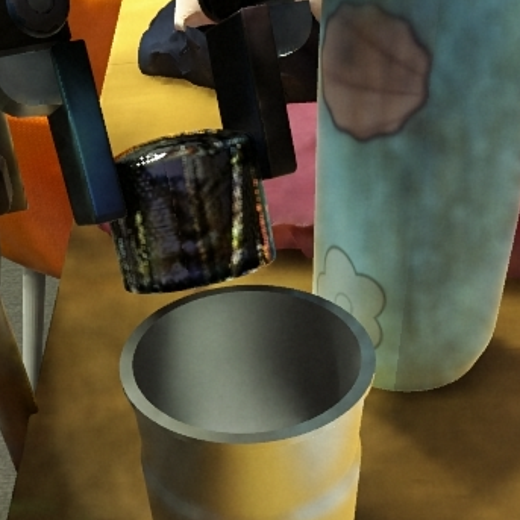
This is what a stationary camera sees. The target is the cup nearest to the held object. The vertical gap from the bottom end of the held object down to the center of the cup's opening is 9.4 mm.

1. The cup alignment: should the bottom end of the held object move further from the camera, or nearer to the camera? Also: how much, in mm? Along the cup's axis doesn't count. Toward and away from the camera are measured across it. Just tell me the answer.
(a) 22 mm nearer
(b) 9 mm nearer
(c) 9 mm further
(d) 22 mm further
a

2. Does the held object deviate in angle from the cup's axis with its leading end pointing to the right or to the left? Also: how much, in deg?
Right, 8°

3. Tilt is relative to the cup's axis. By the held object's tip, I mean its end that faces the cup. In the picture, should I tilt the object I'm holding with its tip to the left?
Yes

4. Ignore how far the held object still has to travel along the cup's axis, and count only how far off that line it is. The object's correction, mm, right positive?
9 mm

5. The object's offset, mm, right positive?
-9 mm

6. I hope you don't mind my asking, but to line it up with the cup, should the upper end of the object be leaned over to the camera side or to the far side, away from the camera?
Camera side

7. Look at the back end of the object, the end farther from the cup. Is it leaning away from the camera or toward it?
Away
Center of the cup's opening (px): x=244, y=355
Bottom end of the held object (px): x=200, y=272
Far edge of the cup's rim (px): x=238, y=292
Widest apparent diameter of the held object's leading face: 154 px
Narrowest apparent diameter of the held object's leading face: 29 px
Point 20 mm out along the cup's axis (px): x=241, y=281
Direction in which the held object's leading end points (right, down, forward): [0.23, 0.93, 0.29]
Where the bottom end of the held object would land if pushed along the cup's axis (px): x=202, y=304
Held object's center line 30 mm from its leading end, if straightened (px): x=189, y=155
